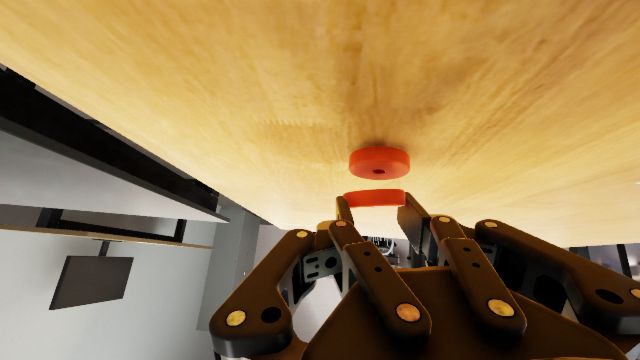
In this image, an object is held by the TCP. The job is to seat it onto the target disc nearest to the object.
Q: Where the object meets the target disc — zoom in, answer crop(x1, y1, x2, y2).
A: crop(310, 110, 430, 230)
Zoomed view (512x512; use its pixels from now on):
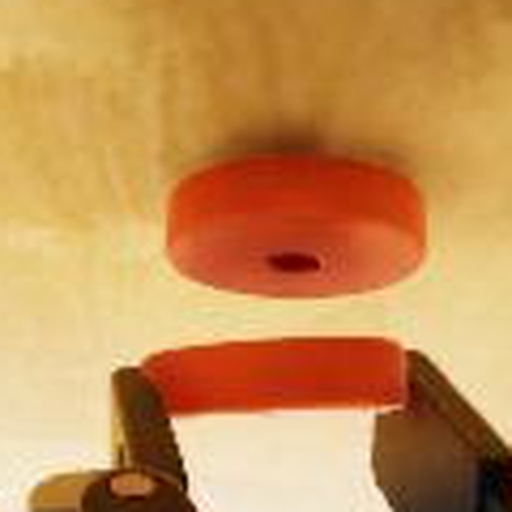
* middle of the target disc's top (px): (292, 263)
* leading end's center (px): (269, 349)
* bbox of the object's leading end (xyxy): [140, 334, 403, 361]
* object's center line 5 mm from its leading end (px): (271, 383)
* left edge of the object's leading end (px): (140, 357)
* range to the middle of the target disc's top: 17.0 cm
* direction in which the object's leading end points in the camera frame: [-0.04, -0.99, 0.14]
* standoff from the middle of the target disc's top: 12.5 mm
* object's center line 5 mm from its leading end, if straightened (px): (268, 382)
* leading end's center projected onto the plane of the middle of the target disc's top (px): (271, 268)

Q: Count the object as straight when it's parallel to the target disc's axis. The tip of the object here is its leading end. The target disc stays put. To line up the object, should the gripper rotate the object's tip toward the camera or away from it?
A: Rotate the tip 10° away from the camera.

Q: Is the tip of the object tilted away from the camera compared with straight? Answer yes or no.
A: no

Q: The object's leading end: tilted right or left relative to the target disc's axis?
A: left

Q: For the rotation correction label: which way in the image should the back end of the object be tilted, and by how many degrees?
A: Left, 5°

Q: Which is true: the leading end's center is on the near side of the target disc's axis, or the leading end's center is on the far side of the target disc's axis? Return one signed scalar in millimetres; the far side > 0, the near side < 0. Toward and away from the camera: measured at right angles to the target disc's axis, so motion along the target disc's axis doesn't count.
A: +2.2
